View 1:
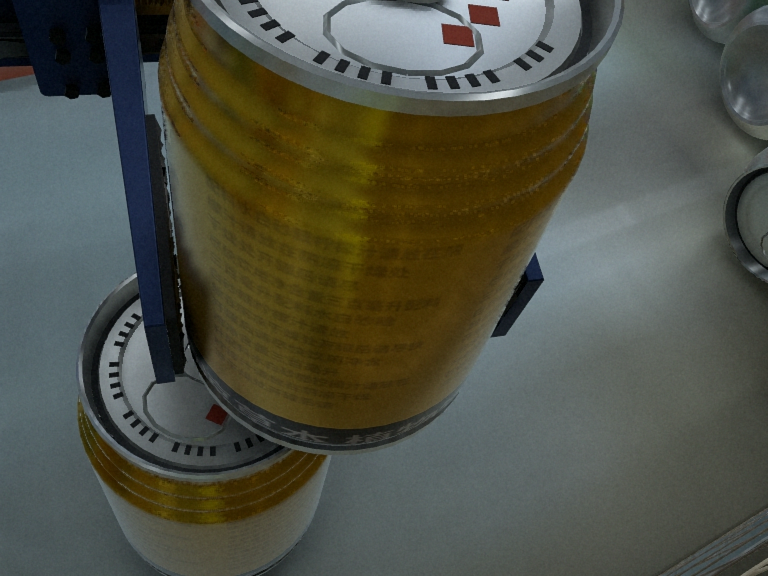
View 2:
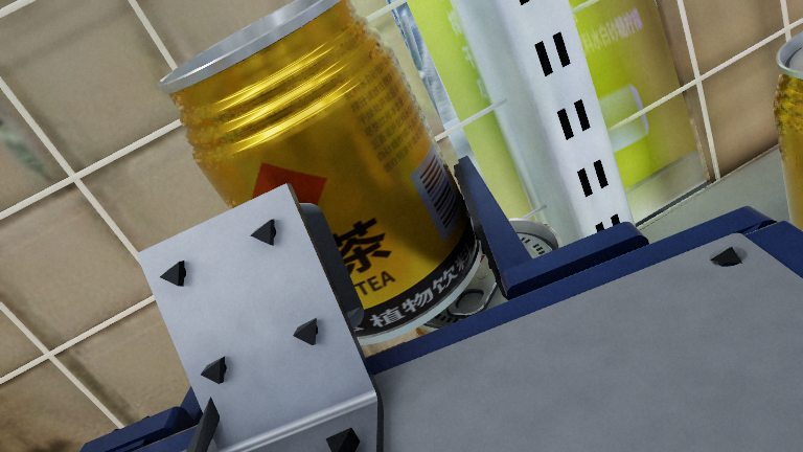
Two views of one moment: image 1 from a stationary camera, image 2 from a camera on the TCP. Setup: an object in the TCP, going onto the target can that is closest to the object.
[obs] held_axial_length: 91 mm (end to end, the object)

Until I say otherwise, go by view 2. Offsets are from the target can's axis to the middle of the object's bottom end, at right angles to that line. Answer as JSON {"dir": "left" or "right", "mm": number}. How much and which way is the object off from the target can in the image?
{"dir": "left", "mm": 27.1}
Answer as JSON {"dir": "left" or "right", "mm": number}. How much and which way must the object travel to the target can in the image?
{"dir": "right", "mm": 27.1}
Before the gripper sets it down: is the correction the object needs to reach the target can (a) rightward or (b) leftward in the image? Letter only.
a
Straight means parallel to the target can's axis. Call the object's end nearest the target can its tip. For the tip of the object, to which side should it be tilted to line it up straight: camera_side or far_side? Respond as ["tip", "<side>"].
["tip", "camera_side"]
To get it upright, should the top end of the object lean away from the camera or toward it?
away
